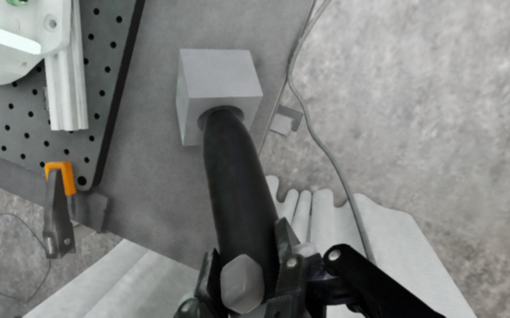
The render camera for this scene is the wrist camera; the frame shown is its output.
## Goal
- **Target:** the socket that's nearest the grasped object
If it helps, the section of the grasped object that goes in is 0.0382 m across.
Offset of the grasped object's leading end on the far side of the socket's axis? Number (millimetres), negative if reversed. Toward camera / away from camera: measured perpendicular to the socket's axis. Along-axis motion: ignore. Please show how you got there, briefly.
Leading end at [221, 120], socket at [220, 120]
Gap along the axis ≈ 3.6 mm
Pushed straight in, it lands at [220, 116]
Its miss has a component of 4.0 px towards the camera
Scale that way ≈ 0.71 px/mm
Offset = 4.0 / 0.71 = 5.6 mm
=> -5.6

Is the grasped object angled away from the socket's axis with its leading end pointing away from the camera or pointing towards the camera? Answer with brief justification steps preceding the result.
If it were straight, the grasped object would be seen about 56° from end-on
It's seen about 42° from end-on
Its rear end leans 56 - 42 = 14° towards the camera, so its leading end points away from the camera
=> Away

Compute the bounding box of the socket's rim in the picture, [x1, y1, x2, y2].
[196, 105, 244, 133]

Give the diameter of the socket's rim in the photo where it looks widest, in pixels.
48

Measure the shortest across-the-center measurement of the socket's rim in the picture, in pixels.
27

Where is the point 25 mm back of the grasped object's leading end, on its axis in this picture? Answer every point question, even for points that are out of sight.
[226, 142]

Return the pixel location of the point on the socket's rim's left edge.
[197, 125]

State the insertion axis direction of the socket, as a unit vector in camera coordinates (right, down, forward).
[-0.23, -0.86, 0.45]

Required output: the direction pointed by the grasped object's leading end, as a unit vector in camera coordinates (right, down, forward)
[-0.22, -0.73, 0.64]

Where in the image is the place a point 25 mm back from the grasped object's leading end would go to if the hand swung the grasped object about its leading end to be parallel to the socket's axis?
[227, 146]

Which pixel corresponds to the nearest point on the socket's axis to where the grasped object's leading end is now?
[221, 124]
